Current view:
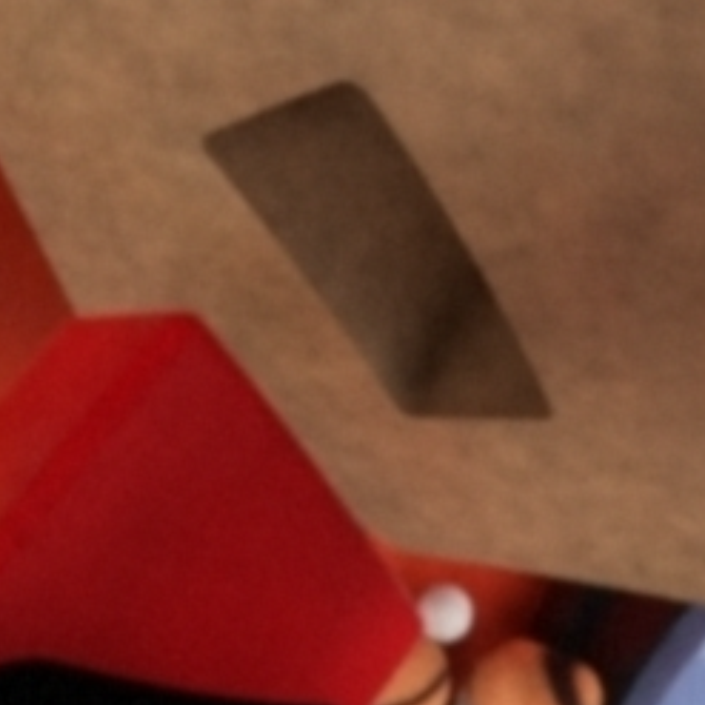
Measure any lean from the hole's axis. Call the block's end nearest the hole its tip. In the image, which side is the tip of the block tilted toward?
Right
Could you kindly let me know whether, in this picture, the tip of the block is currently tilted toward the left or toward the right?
The tip is tilted toward the right.
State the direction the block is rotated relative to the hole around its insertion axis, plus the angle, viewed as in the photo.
clockwise, 2°
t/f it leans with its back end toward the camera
false
